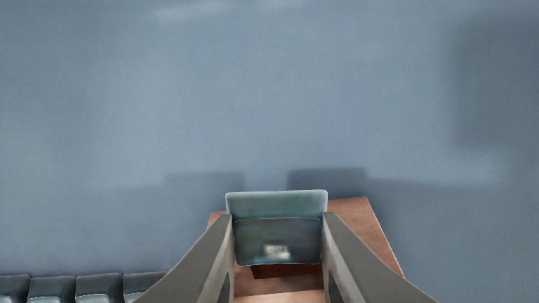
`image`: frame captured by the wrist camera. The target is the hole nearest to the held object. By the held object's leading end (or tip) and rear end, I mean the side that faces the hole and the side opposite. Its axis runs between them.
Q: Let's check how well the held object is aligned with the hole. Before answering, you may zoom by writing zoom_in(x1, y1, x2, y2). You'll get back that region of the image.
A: zoom_in(170, 83, 390, 303)
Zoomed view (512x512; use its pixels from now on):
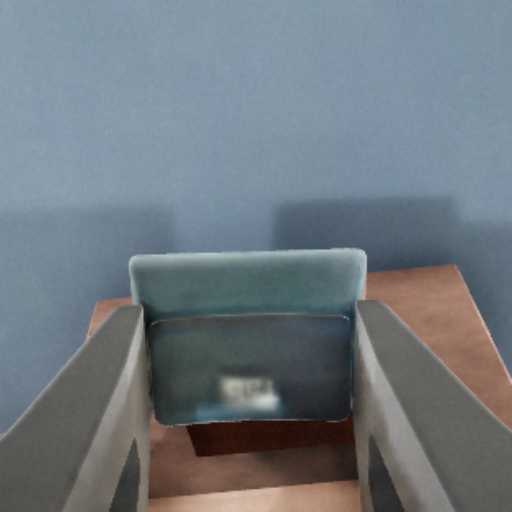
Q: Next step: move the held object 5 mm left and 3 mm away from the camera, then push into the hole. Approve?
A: No. That move goes the wrong way. Swing the held object's rear end 5 degrees left and 3 degrees away from the camera, pivoting on its leading end. Move the held object 5 mm right and 3 mm away from the camera. Then push it straight in.
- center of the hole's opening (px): (296, 416)
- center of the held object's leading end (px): (251, 402)
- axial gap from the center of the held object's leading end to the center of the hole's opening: 5 mm
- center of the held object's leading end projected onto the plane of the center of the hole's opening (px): (256, 436)
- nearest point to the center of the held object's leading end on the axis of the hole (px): (292, 383)
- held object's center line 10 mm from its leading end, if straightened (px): (242, 328)
